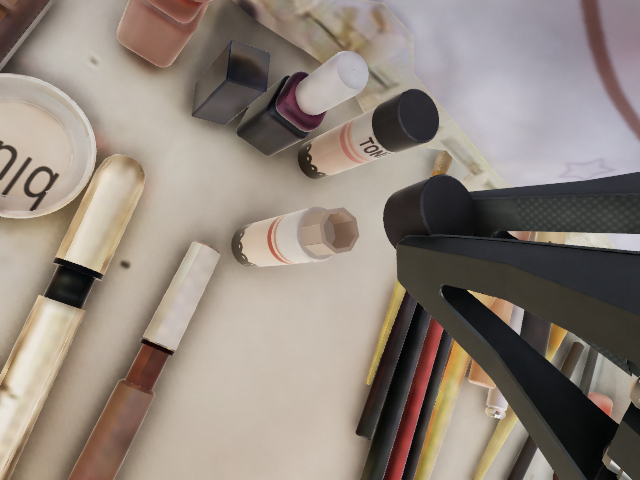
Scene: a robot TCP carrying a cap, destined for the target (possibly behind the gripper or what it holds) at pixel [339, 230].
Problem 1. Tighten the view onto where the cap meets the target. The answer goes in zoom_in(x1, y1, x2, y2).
zoom_in(310, 140, 490, 320)
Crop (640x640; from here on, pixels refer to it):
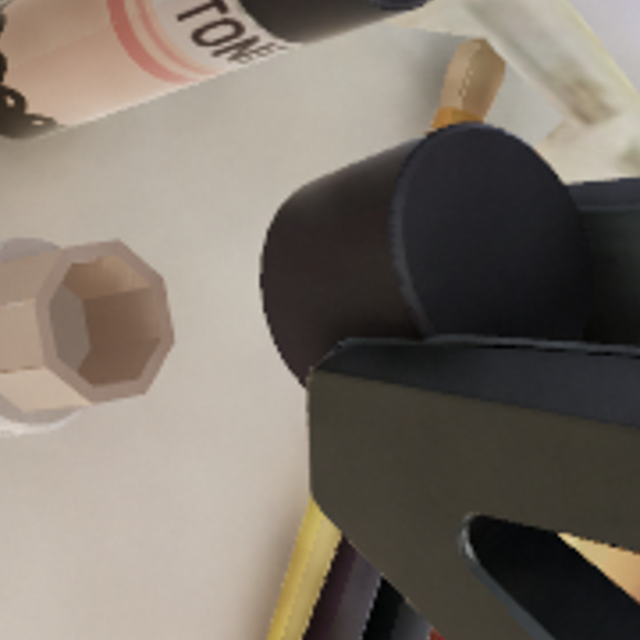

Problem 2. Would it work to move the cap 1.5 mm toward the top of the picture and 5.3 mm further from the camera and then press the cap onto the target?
Not yet. That move goes the wrong way. Tilt the cap's back end 5.6 degrees toward the bottom of the picture, pivoting on its leading end. Shift the cap 1.5 mm toward the top of the picture and 5.3 mm nearer to the camera. Then slide it straight on.

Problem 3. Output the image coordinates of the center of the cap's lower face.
(354, 298)

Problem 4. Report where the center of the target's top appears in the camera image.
(106, 321)

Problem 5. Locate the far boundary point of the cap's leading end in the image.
(445, 282)

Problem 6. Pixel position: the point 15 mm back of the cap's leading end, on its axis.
(490, 255)

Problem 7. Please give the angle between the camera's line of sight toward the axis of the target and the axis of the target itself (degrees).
33.5 degrees

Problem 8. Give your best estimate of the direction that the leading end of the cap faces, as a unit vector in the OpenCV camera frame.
[-0.50, 0.18, 0.85]

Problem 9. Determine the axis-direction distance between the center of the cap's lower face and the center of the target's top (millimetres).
27.5 mm

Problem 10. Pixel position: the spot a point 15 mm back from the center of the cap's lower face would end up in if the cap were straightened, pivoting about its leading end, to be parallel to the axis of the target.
(492, 275)

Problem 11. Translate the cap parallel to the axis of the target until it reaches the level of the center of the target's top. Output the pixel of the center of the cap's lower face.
(156, 330)
